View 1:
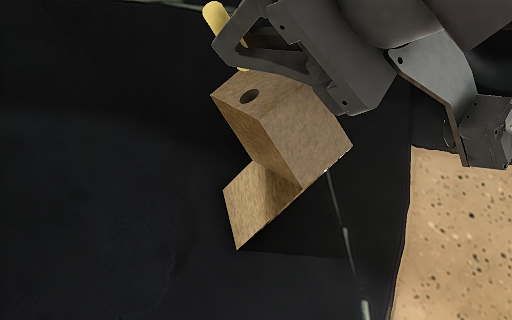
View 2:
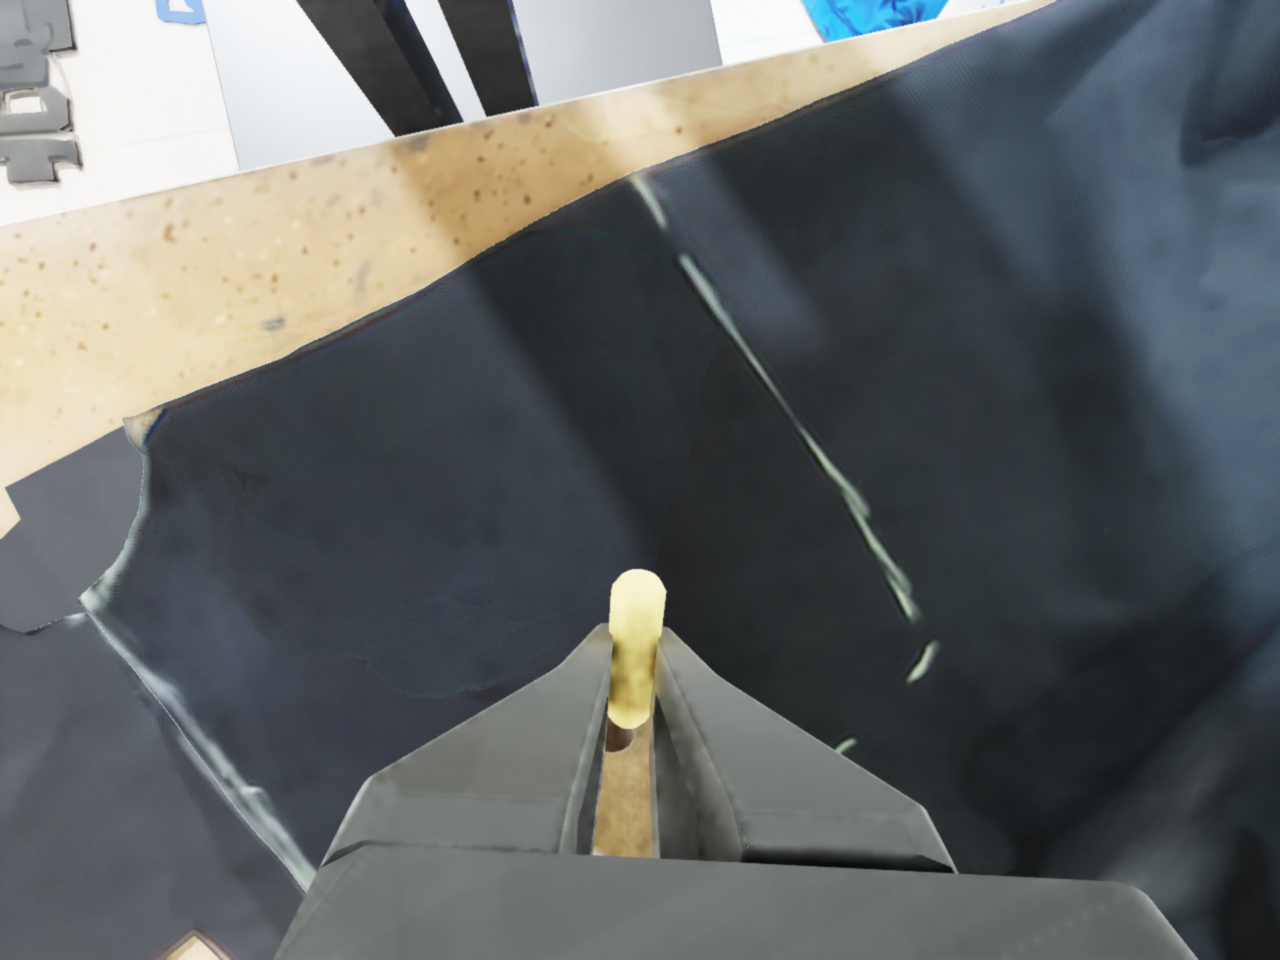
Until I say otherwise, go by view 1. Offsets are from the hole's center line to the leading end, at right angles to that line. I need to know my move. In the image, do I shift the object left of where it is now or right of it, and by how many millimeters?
Left of it, 7.3 mm

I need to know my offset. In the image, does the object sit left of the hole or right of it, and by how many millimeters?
Right of it, 7.3 mm

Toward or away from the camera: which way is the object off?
Toward the camera

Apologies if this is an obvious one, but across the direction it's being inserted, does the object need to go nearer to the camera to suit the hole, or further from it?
further

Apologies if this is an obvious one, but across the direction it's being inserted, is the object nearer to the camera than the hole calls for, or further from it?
nearer
